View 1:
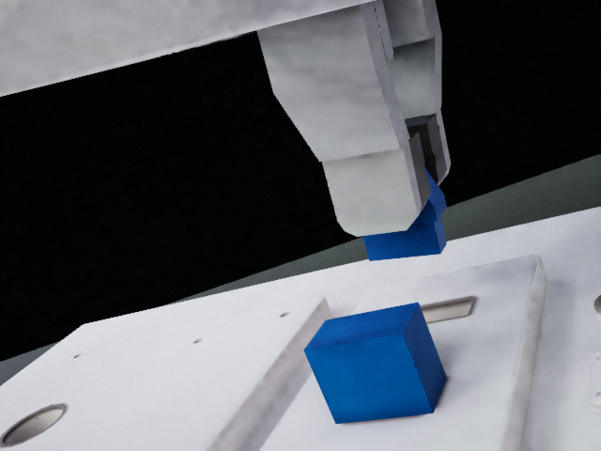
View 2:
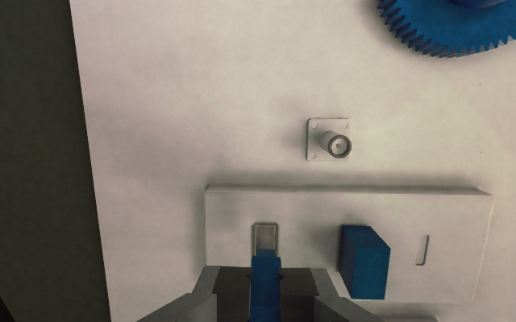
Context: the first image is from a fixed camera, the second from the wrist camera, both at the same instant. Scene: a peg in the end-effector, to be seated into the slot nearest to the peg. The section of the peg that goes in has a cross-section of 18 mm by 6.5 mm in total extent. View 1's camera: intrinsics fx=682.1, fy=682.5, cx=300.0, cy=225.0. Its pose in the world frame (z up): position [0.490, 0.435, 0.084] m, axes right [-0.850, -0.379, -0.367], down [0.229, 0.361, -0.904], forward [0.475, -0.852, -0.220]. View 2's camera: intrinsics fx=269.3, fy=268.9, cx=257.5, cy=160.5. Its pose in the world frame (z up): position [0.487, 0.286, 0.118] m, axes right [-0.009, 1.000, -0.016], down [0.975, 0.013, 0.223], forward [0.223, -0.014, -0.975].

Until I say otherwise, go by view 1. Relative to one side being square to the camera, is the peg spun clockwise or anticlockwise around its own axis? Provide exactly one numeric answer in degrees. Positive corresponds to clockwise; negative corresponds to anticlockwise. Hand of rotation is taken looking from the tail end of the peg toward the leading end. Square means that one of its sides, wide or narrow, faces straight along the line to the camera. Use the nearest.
19
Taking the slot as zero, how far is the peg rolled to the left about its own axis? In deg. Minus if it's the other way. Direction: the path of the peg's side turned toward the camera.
0
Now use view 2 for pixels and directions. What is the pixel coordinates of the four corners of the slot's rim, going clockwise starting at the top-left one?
(255, 225), (275, 225), (274, 268), (254, 268)
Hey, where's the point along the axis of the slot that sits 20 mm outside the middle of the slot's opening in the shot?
(265, 278)
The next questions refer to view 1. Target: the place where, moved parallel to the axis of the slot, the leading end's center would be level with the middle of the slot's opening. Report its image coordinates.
(430, 313)
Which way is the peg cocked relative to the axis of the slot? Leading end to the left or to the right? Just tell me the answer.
Left
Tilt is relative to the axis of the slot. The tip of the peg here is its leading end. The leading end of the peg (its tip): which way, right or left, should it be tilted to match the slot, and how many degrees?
Right, 7°
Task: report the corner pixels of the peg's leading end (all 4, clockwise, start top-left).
(376, 251), (446, 243), (441, 254), (369, 261)
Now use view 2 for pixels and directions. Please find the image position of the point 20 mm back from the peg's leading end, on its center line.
(265, 308)
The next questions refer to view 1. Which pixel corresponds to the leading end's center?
(407, 252)
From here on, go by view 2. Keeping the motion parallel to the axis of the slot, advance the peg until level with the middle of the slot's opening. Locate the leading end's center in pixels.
(265, 247)
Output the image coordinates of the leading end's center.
(266, 272)
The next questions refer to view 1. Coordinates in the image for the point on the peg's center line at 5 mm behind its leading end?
(403, 233)
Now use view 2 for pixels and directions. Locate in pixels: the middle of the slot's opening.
(265, 247)
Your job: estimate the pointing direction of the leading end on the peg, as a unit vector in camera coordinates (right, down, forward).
[0.03, -0.10, 0.99]
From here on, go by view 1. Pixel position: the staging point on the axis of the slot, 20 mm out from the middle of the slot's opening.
(403, 240)
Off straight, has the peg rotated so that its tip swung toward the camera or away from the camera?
Away from the camera
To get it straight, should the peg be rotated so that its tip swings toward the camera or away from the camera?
Toward the camera
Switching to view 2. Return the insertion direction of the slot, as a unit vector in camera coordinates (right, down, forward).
[0.02, -0.22, 0.97]
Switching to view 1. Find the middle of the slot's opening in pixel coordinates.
(430, 313)
